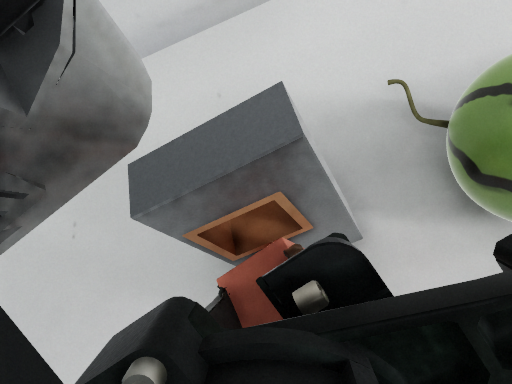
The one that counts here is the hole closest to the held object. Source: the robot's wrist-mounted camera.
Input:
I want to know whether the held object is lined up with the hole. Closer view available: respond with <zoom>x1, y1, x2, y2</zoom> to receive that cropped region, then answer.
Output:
<zoom>160, 150, 340, 330</zoom>
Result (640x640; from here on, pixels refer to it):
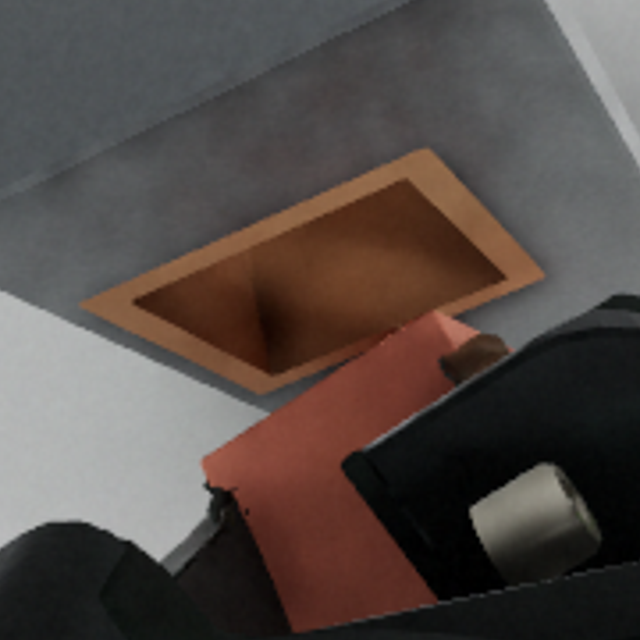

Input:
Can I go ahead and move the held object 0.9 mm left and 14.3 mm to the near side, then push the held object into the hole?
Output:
Not yet. Swing the held object's tail end 12° left and 3° to the near side, pivoting on its leading end. Then make that move, and push it straight in.

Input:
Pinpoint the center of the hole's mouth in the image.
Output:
(331, 289)

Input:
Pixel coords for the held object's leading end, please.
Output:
(367, 399)

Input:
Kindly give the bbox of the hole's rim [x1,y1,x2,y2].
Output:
[127, 176, 509, 377]

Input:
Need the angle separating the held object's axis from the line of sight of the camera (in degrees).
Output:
74

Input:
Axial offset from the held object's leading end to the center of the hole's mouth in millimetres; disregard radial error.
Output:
9.9 mm

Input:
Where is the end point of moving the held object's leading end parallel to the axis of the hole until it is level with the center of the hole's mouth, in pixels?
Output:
(349, 331)
